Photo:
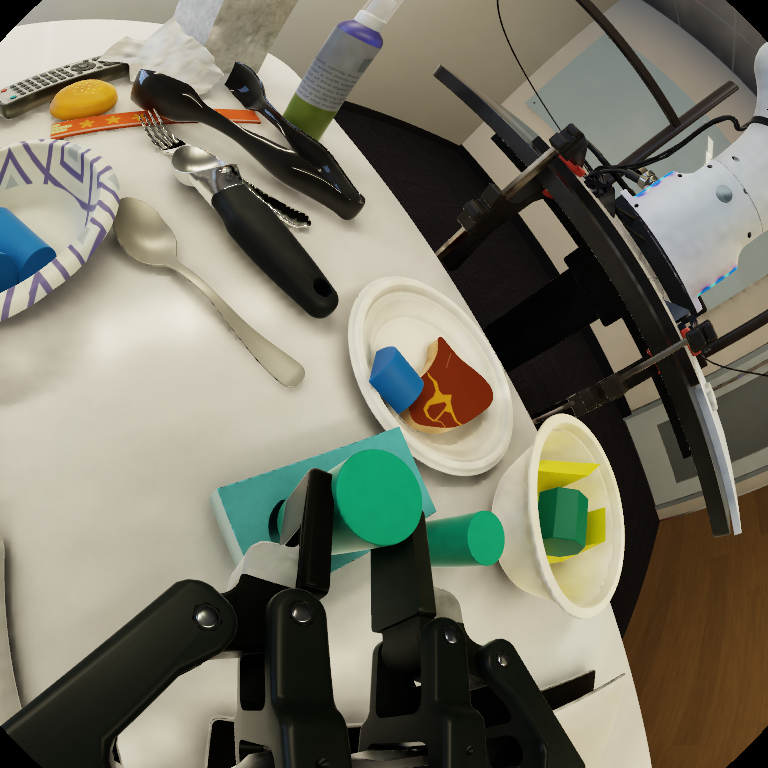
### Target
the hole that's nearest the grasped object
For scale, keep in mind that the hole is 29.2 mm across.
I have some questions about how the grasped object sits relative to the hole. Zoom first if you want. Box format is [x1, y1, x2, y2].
[260, 450, 430, 620]
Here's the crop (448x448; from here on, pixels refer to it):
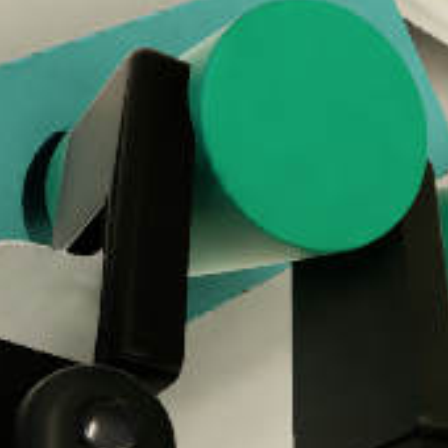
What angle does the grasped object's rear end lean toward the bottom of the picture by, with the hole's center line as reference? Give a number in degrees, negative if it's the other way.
-4
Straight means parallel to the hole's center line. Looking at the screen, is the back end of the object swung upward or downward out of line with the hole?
upward
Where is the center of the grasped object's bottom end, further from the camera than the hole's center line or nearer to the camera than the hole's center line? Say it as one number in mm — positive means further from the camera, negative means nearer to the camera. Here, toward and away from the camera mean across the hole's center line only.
3.0
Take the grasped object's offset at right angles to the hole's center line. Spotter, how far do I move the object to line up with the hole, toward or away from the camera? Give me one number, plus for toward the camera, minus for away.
+3.0 mm
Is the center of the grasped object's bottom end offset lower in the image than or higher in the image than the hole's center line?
higher
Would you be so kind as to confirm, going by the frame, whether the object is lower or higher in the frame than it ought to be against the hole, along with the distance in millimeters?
Higher, 1.1 mm
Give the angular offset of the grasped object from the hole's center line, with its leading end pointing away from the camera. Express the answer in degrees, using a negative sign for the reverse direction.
0
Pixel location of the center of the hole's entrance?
(110, 205)
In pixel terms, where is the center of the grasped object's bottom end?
(130, 195)
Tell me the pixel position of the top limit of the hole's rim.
(95, 116)
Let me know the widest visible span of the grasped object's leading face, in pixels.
177 px
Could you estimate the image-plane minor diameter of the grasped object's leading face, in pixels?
162 px
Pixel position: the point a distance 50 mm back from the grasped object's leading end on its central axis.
(285, 136)
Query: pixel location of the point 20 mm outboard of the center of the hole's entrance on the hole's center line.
(160, 198)
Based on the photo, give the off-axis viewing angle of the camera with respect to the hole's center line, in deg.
20 degrees
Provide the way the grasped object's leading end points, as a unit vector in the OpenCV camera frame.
[-0.52, 0.46, 0.71]
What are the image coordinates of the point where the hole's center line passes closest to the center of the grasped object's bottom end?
(114, 204)
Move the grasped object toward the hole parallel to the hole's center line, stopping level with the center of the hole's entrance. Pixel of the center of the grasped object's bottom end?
(126, 196)
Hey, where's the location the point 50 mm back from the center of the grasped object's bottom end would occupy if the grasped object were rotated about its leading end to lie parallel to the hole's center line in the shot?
(293, 166)
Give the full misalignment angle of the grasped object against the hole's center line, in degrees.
4 degrees
